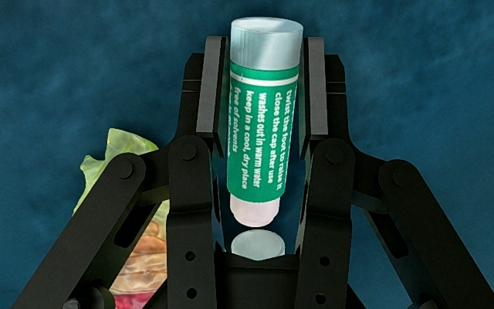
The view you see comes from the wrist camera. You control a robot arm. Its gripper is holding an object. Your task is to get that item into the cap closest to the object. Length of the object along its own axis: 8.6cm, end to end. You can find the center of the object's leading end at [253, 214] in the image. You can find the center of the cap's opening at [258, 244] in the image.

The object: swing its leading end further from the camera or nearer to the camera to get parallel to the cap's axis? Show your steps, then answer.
If it were straight, the object would be seen about 57° from end-on
It's seen about 51° from end-on
Its tail end leans 57 - 51 = 6° nearer to the camera, so its leading end points further from the camera
Final answer: Nearer

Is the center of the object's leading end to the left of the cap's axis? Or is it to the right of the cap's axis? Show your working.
Leading end at [253, 214], cap at [258, 244]
Gap along the axis ≈ 19.2 mm
Pushed straight in, it lands at [254, 247]
Its miss has a component of 3.4 px to the left
Scale that way ≈ 2.05 px/mm
Offset = 3.4 / 2.05 = 1.7 mm
Final answer: Left

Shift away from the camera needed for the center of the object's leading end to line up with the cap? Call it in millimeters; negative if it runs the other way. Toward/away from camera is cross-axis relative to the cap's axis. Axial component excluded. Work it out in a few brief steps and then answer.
Leading end at [253, 214], cap at [258, 244]
Gap along the axis ≈ 19.2 mm
Pushed straight in, it lands at [254, 247]
Its miss has a component of 2.8 px nearer to the camera
Scale that way ≈ 1.28 px/mm
Offset = 2.8 / 1.28 = 2.2 mm
Final answer: 2.2

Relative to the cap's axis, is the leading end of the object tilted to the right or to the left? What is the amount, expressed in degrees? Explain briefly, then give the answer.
Leading end at [253, 214]
50 mm back along its center line: [260, 116]
If it were straight, that would be at [251, 111]
The difference has a component of 8.9 px to the right
At about 2.45 px/mm, that's 8.9 / 2.45 = 3.6 mm
Its tail end leans asin(3.6 / 50) = 4° that way, so its leading end points to the left
Final answer: Left, 4 deg
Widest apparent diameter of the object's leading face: 41 px
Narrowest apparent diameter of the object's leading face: 26 px
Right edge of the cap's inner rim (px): [281, 244]
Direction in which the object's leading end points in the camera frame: [-0.05, 0.86, 0.50]
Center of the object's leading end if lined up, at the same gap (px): [257, 211]
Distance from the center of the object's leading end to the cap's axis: 2.8 mm
